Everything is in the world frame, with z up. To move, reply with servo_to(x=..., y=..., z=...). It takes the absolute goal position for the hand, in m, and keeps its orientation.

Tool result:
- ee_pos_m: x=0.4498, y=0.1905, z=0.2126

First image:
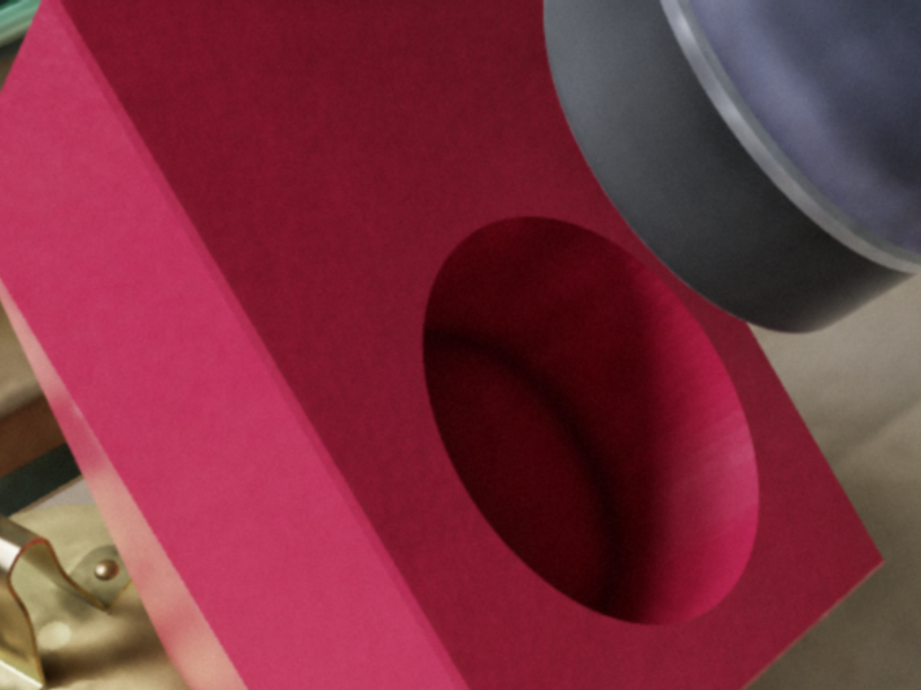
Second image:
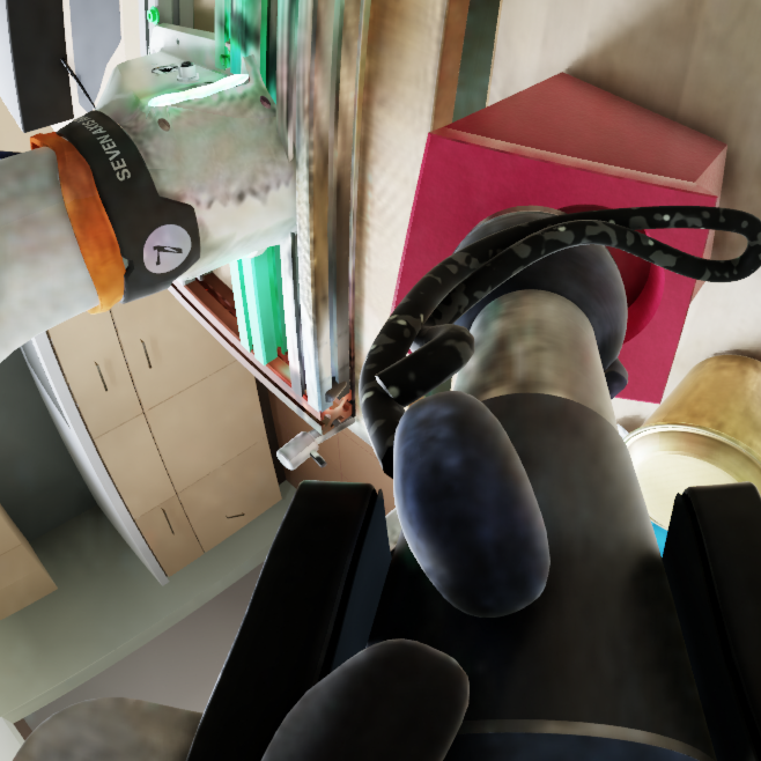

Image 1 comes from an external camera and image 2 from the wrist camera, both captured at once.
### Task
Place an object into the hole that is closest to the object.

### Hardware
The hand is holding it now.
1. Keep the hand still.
servo_to(x=0.4498, y=0.1905, z=0.2126)
